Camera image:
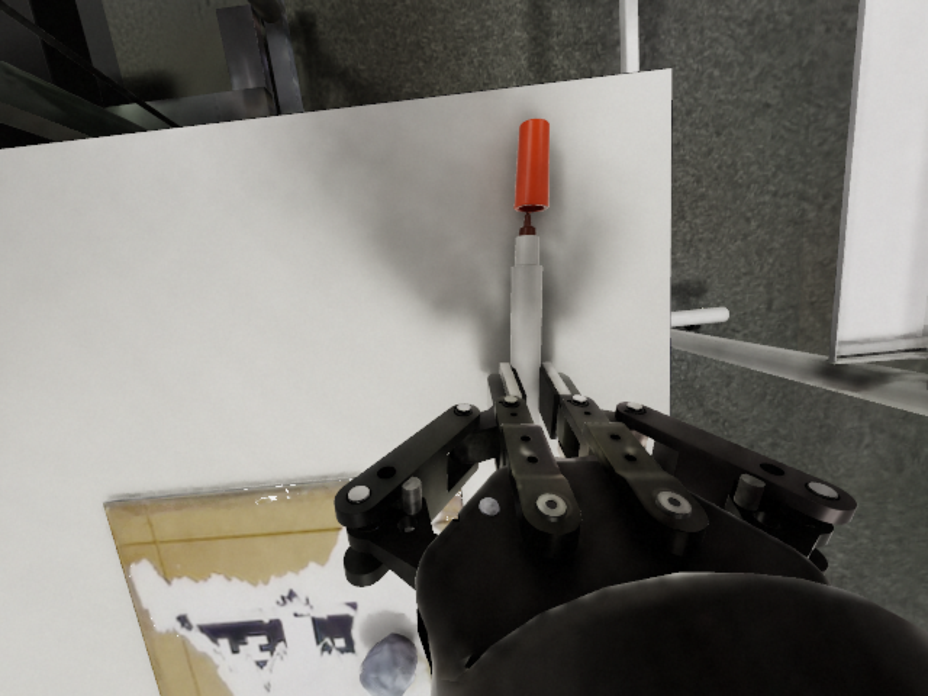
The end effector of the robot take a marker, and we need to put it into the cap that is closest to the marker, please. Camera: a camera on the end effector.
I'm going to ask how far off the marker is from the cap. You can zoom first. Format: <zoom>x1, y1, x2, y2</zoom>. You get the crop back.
<zoom>440, 160, 590, 310</zoom>
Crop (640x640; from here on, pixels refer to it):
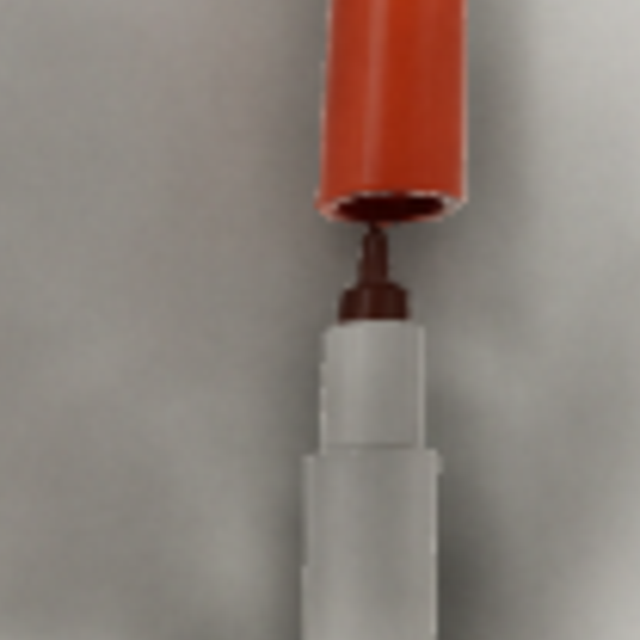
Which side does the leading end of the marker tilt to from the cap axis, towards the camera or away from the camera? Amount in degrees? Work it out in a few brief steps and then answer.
If it were straight, the marker would be seen about 77° from end-on
It's seen about 75° from end-on
Its back end leans 77 - 75 = 2° towards the camera, so its leading end points away from the camera
Answer: 2 degrees away
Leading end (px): (374,219)
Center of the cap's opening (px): (389,208)
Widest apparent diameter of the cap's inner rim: 108 px
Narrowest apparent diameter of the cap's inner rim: 26 px
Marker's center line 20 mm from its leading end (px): (372,400)
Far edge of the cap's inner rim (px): (389,221)
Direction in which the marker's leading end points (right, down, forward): [-0.01, -0.99, -0.12]
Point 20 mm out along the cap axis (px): (383,391)
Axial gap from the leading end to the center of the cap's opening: 1.1 mm
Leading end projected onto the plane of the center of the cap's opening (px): (375,209)
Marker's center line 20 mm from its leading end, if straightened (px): (368,402)
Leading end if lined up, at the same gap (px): (389,219)
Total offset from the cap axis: 1.6 mm
